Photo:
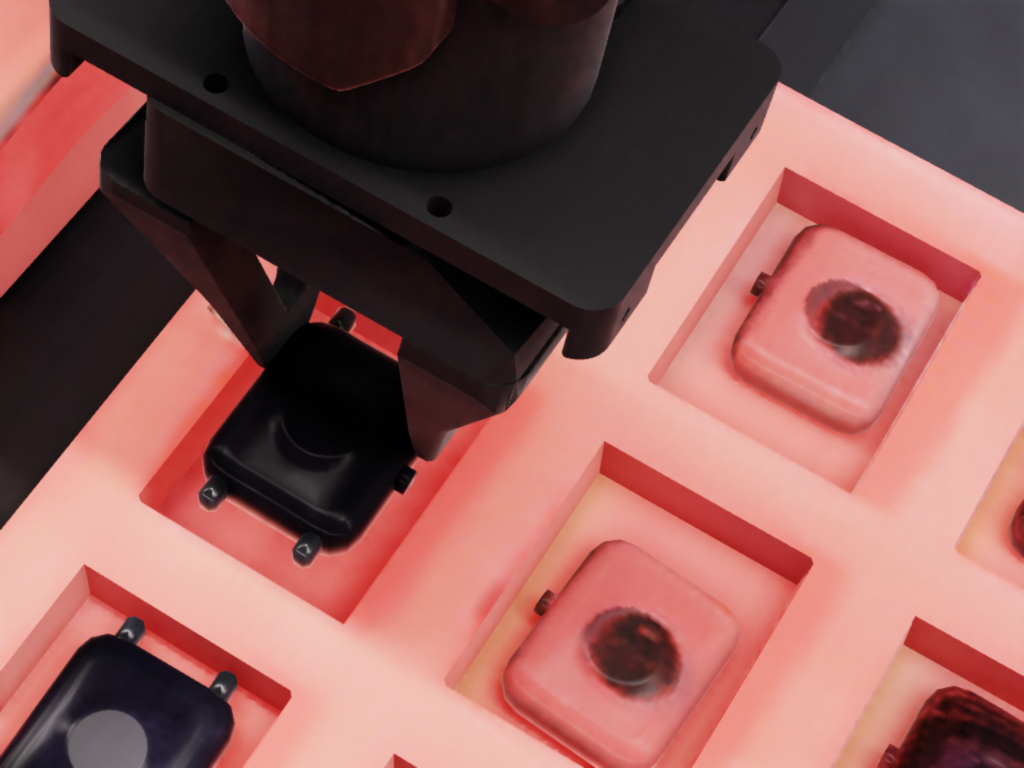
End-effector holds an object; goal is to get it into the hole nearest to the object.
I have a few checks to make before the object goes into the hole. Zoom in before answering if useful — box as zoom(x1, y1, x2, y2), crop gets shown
zoom(0, 158, 610, 768)
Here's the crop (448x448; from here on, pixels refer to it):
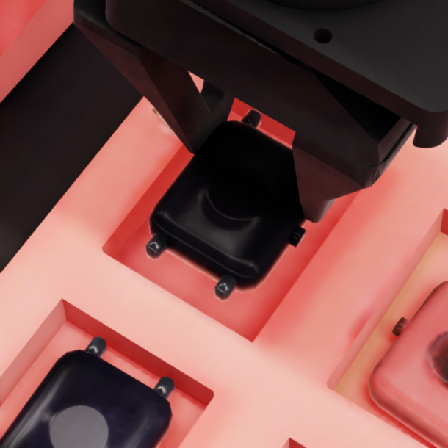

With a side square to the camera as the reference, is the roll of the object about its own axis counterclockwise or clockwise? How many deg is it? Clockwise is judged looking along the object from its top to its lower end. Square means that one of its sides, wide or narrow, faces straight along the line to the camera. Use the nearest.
31 degrees clockwise

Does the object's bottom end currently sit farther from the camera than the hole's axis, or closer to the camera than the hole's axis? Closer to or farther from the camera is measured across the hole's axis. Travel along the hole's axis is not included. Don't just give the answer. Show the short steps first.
Lower end at [238, 210], hole at [240, 209]
Gap along the axis ≈ 9.7 mm
Pushed straight in, it lands at [238, 226]
Its miss has a component of 17.4 px closer to the camera
Scale that way ≈ 3.37 px/mm
Offset = 17.4 / 3.37 = 5.2 mm
So: closer

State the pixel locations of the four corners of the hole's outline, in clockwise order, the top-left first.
[230, 83], [376, 169], [251, 345], [99, 250]

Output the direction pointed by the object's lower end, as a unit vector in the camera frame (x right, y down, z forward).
[-0.09, 0.48, 0.88]

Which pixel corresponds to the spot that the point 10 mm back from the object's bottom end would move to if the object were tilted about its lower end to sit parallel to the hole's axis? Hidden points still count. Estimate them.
[238, 194]

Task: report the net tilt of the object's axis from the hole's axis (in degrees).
1

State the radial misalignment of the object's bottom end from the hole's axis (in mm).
5.2
